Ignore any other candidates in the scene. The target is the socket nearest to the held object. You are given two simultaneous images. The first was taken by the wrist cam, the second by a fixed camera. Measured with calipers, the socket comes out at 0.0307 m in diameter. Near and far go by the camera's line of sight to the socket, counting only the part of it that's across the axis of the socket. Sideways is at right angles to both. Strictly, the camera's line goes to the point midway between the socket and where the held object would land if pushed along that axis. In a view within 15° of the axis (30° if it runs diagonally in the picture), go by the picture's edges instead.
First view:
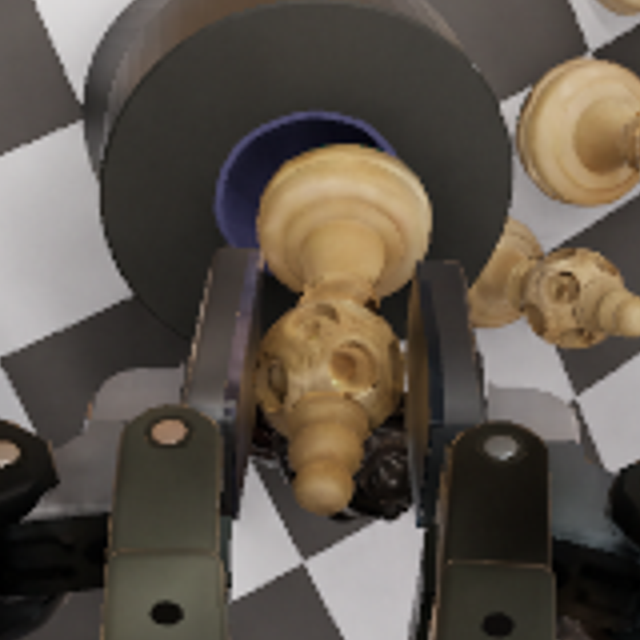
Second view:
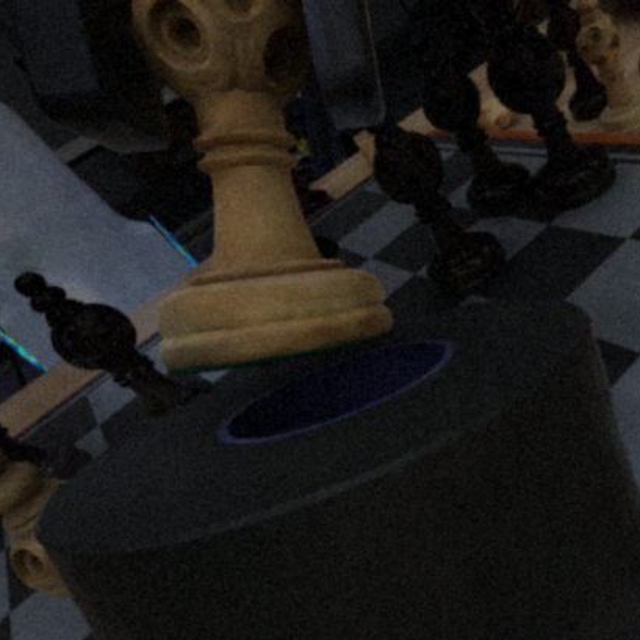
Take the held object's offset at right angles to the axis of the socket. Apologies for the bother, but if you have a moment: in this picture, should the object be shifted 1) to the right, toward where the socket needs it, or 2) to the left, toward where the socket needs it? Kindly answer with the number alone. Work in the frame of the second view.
1
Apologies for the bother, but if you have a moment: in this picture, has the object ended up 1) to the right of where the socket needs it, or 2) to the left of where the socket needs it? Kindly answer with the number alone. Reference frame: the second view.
2
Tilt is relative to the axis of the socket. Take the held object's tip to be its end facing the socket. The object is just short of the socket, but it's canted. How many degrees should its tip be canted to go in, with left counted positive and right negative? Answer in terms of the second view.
-10.5°
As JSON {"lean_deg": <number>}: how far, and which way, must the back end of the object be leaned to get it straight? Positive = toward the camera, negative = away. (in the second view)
{"lean_deg": 5.3}
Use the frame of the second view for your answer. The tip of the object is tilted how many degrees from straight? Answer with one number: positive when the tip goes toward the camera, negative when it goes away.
+5.3°
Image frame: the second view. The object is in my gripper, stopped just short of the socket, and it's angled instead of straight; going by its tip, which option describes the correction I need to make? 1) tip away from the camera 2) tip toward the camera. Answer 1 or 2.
1
